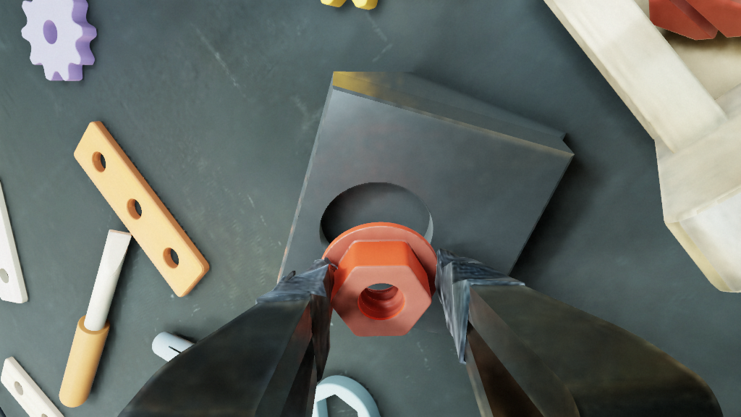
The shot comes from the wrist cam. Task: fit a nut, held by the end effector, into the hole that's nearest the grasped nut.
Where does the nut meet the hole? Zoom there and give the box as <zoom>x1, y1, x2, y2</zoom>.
<zoom>230, 130, 470, 370</zoom>
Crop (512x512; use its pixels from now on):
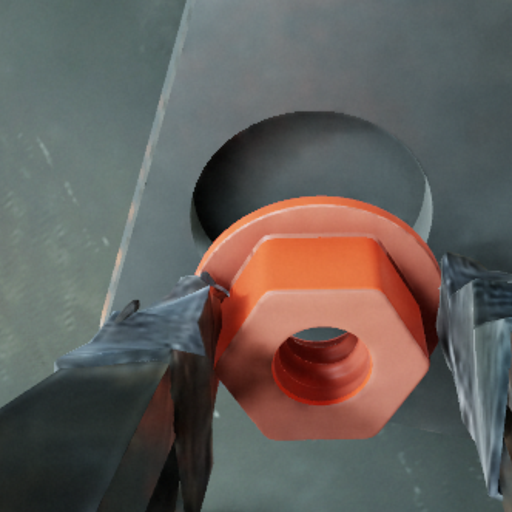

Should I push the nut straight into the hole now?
No. Shift the nut 2.4 mm away from the camera. Then slide it straight in.
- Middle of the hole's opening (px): x=311, y=218
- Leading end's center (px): x=317, y=302
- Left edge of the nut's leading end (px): x=191, y=312
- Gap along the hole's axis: 24.5 mm
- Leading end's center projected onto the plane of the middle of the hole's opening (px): x=309, y=205
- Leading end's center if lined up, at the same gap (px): x=319, y=316
